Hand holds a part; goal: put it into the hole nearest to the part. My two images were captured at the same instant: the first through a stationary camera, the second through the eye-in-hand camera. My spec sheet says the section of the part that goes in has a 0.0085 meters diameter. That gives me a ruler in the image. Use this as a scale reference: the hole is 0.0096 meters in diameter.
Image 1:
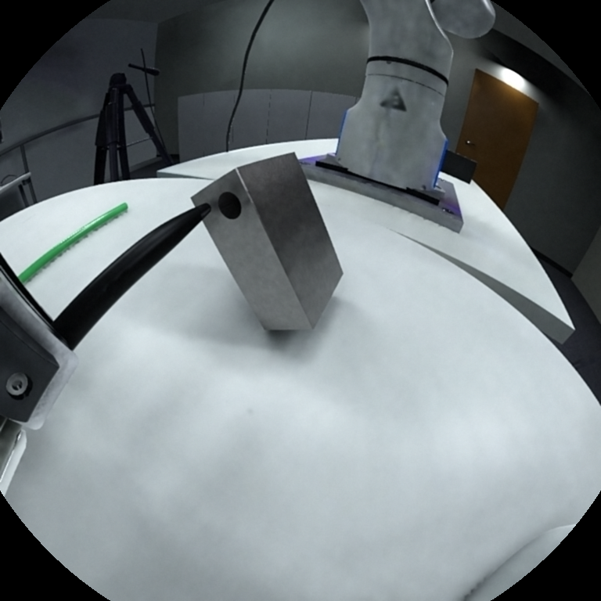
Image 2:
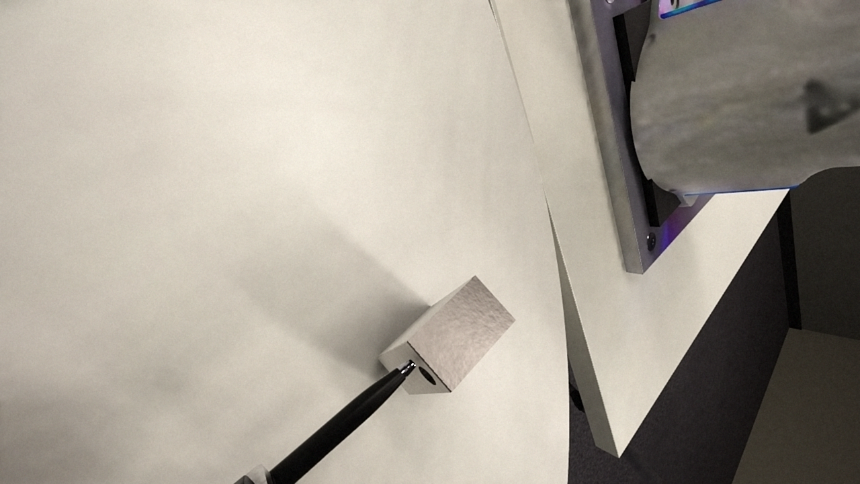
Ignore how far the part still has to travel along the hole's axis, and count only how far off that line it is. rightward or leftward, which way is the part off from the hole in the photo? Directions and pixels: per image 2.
leftward

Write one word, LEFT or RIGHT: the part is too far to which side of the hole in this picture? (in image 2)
LEFT

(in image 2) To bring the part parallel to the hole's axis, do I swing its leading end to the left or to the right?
left

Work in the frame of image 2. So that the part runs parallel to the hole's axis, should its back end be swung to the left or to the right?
right

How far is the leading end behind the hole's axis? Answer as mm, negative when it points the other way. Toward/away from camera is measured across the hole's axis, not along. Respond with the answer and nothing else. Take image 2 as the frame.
-4.1

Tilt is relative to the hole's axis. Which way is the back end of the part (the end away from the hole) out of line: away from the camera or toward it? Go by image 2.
Away from the camera
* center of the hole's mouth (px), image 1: (229, 205)
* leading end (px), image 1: (207, 207)
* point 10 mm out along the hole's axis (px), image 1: (208, 217)
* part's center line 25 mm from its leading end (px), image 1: (151, 248)
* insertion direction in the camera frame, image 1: [0.40, -0.60, 0.69]
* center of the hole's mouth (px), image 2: (427, 375)
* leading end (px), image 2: (413, 362)
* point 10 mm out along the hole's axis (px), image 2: (409, 394)
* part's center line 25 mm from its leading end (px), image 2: (360, 408)
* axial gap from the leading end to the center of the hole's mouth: 1.5 mm
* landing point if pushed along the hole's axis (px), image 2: (416, 360)
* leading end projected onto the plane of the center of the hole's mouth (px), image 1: (210, 205)

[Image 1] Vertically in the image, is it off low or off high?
High

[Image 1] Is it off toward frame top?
Yes

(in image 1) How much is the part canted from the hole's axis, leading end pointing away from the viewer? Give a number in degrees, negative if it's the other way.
-3

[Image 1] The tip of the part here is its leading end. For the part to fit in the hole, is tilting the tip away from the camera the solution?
Yes
